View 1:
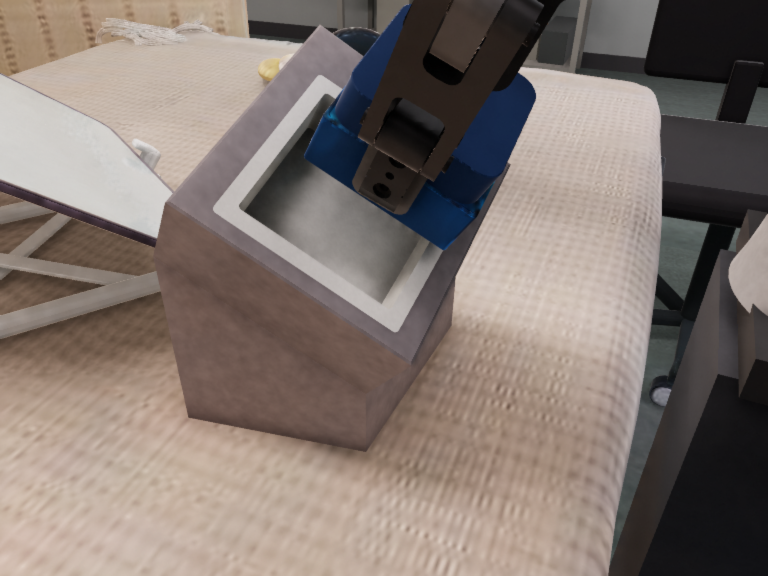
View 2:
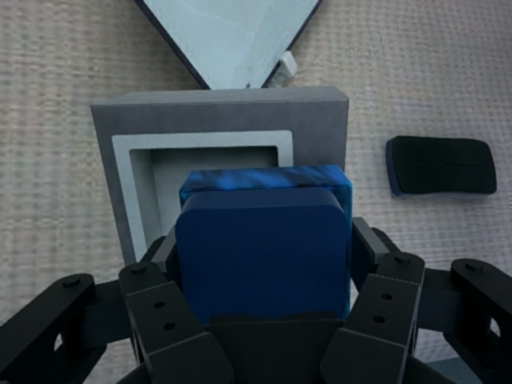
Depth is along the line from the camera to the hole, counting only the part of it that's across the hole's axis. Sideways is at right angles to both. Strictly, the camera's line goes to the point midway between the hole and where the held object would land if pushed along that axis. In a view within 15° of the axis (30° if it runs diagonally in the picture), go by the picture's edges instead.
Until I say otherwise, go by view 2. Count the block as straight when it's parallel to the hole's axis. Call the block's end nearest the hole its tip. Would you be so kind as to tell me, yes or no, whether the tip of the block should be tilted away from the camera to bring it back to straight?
No
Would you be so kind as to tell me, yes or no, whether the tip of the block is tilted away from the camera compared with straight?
Yes
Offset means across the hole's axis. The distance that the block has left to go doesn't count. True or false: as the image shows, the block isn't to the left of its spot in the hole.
True
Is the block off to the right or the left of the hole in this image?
The right
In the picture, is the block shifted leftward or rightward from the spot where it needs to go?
It's shifted rightward.
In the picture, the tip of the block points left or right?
left
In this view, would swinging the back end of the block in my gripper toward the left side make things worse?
No
